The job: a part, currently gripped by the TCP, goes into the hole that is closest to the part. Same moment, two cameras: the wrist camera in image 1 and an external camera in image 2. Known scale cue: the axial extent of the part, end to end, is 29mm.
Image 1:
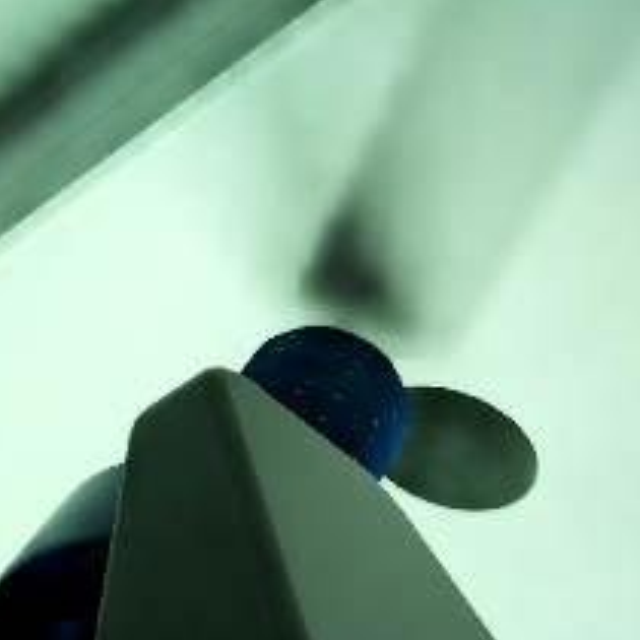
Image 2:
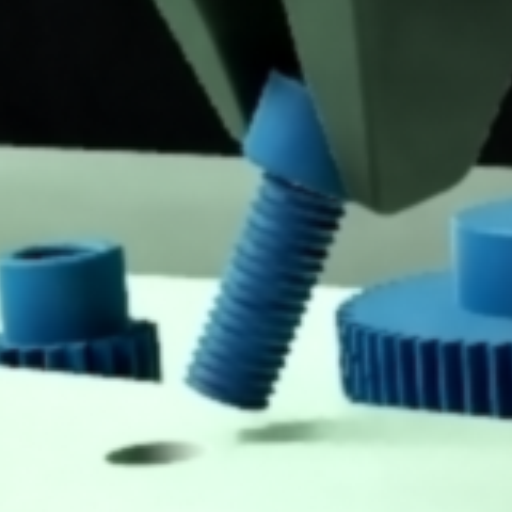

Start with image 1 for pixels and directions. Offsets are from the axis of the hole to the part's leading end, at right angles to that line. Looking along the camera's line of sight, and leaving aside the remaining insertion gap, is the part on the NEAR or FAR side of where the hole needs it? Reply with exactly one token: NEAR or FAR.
NEAR
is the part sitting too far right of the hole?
no
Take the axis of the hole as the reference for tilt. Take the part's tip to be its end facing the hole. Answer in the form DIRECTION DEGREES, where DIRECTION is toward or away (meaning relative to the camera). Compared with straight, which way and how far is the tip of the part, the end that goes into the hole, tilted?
away 25
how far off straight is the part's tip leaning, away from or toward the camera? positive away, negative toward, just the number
+25°
